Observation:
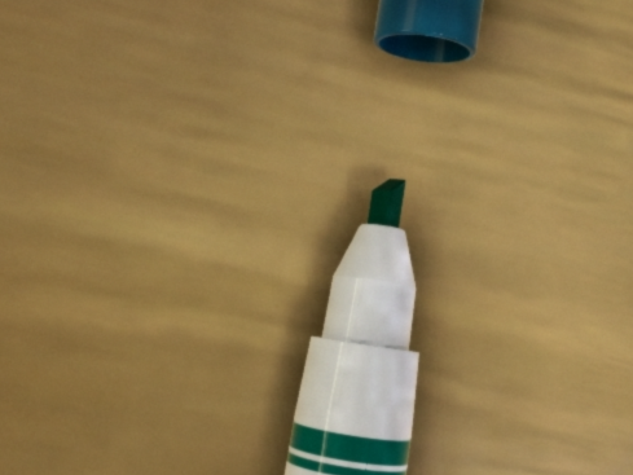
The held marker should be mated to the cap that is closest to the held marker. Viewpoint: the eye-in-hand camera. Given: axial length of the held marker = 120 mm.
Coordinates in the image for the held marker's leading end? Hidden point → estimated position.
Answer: (393, 177)
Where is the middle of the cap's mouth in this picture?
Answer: (424, 48)
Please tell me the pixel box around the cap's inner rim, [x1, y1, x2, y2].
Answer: [378, 34, 469, 62]
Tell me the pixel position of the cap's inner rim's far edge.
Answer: (422, 61)
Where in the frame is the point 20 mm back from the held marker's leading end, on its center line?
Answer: (372, 313)
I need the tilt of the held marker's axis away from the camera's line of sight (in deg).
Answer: 81°
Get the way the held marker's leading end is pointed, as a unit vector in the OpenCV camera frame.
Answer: [0.15, -0.99, 0.00]
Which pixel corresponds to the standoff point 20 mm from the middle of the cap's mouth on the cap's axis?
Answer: (403, 188)
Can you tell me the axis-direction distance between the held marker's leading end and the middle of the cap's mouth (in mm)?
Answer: 18 mm
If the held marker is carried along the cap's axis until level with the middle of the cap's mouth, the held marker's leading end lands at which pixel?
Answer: (411, 51)
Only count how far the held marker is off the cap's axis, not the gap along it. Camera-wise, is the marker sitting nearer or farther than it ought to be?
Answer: farther
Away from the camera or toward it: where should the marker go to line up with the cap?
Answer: Toward it
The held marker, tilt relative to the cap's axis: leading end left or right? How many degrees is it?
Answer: 0°
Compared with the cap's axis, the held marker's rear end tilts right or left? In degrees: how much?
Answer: 0°
